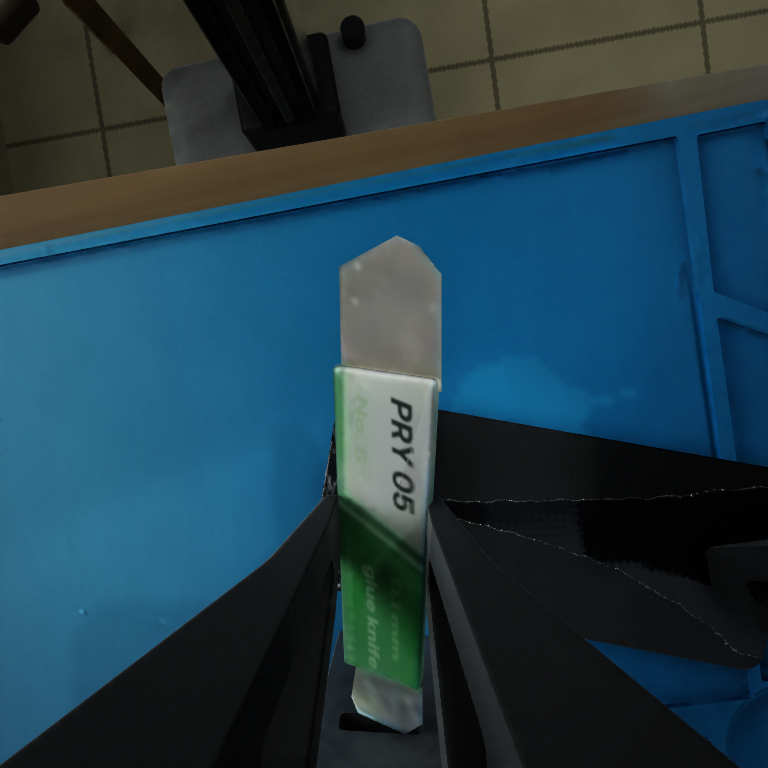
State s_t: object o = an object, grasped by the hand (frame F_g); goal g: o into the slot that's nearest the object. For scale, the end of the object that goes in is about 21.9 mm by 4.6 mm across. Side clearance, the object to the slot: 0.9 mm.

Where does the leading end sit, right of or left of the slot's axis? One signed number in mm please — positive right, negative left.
0.4
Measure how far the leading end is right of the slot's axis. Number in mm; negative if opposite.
0.4
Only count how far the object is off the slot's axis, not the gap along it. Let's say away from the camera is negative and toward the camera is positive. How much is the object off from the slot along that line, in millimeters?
+1.8 mm
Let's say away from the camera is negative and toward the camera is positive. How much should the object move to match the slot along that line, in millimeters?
-1.8 mm
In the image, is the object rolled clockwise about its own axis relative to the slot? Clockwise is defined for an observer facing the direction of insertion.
Yes
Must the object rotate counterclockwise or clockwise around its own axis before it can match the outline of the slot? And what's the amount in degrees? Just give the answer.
16.0° counterclockwise
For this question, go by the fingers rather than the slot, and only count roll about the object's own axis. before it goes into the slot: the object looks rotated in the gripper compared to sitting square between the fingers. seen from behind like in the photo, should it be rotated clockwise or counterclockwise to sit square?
counterclockwise
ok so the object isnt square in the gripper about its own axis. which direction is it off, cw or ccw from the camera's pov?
cw
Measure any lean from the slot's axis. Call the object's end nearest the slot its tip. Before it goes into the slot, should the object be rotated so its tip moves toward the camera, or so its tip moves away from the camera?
It should be rotated so its tip moves toward the camera.
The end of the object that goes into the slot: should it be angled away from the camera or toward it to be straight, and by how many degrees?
Toward the camera, 14.5°
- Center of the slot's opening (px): [382, 723]
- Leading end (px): [383, 725]
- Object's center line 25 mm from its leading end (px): [385, 653]
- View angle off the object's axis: 37.0°
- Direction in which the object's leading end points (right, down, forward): [-0.02, 0.96, 0.30]
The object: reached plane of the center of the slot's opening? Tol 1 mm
Yes
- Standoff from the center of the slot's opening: 1.0 mm
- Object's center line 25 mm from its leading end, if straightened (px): [385, 636]
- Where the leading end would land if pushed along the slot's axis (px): [383, 728]
